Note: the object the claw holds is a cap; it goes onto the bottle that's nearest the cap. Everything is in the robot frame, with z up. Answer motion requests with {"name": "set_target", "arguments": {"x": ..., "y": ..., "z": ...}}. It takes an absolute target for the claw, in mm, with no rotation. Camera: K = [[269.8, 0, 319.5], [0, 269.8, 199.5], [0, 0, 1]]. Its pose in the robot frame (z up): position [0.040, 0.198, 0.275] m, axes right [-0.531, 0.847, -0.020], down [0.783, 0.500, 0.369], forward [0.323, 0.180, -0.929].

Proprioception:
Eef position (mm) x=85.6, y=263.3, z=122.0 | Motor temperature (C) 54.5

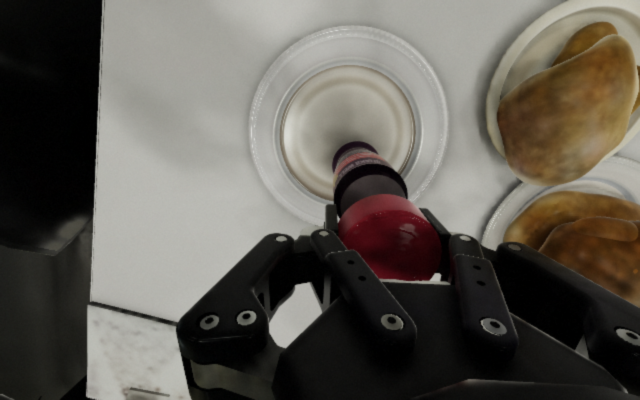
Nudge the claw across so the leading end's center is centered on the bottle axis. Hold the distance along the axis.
{"name": "set_target", "arguments": {"x": 81.1, "y": 261.1, "z": 122.0}}
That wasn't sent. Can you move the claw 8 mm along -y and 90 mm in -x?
{"name": "set_target", "arguments": {"x": -4.4, "y": 255.3, "z": 122.0}}
